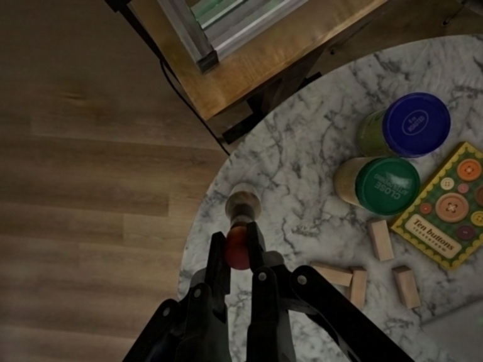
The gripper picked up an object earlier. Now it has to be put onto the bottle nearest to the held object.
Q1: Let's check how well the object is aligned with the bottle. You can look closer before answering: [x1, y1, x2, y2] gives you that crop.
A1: [210, 190, 310, 290]
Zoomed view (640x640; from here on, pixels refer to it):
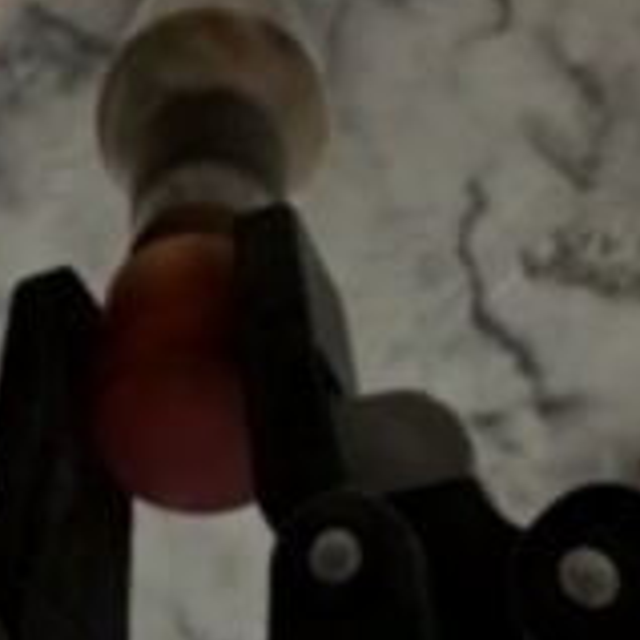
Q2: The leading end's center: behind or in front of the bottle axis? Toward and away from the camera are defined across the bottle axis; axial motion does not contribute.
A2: behind
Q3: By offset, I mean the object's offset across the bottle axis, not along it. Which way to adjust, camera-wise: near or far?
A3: Near.
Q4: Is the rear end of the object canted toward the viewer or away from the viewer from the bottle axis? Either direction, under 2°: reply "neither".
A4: away
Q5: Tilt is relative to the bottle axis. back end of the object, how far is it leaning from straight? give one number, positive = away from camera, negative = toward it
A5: +15.6°
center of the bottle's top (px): (203, 279)
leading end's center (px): (200, 316)
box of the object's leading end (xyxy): [104, 233, 298, 393]
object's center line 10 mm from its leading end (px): (195, 373)
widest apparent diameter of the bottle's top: 159 px
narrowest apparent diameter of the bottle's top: 151 px
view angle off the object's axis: 40.3°
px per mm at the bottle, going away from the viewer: 7.2
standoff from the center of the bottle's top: 7.4 mm
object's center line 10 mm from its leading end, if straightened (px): (198, 353)
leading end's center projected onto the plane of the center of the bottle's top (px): (202, 291)
